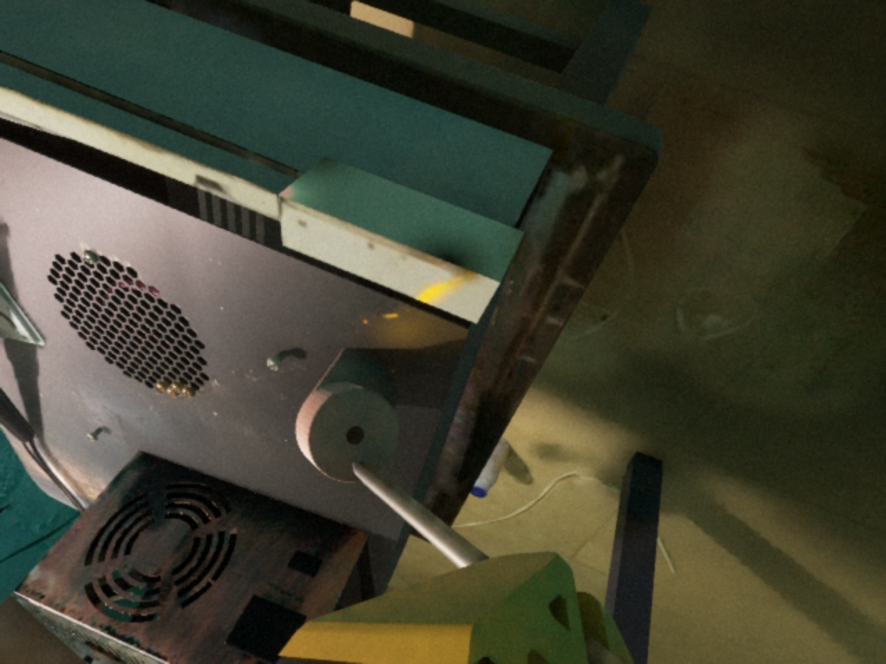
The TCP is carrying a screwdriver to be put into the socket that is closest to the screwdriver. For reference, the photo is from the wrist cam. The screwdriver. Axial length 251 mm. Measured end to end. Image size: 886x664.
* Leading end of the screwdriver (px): (354, 463)
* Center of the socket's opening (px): (355, 435)
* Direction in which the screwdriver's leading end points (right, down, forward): [-0.44, -0.05, 0.89]
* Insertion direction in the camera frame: [-0.44, -0.03, 0.90]
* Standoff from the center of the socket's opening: 2.0 mm
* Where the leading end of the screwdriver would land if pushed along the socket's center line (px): (352, 462)
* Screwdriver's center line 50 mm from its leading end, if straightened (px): (419, 514)
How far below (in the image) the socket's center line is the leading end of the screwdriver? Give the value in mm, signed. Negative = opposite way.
8.4
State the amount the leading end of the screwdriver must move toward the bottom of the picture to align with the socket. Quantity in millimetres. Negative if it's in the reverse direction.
-8.4
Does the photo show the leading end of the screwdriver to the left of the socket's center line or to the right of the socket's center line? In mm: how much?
Left, 0.9 mm
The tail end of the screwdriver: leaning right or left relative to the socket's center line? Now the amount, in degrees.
0 deg
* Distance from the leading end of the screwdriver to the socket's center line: 8.5 mm
